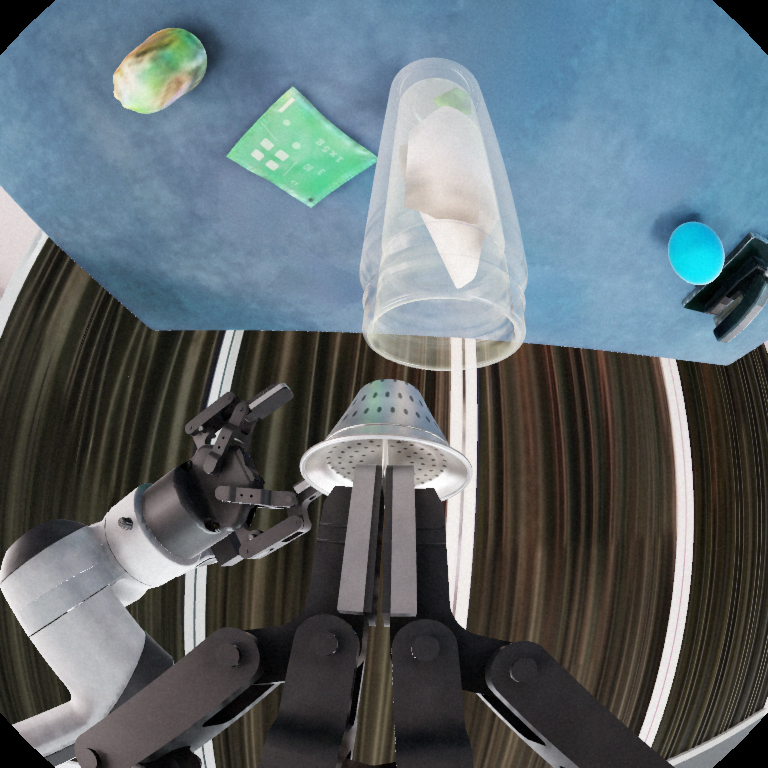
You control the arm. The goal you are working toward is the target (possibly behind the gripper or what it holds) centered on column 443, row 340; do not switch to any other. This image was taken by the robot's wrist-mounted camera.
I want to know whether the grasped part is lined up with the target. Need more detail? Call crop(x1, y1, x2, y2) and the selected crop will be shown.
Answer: crop(180, 70, 580, 470)
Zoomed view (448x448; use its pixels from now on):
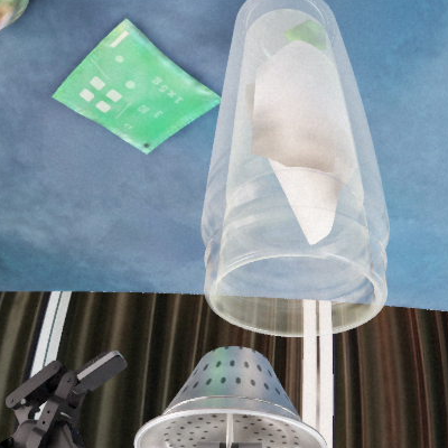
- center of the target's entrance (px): (295,303)
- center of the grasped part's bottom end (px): (234,369)
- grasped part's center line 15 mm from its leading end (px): (232,416)
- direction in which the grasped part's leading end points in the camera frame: [0.05, -0.77, 0.64]
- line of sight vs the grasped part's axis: 53°
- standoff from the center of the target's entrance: 22.3 mm
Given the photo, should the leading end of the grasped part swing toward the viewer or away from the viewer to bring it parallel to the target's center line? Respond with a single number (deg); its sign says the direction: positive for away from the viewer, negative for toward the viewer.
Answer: -19
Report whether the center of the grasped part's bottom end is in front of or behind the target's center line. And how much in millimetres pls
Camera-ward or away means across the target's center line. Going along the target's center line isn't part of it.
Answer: 1.5 mm in front
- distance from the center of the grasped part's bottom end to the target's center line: 16.8 mm
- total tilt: 20°
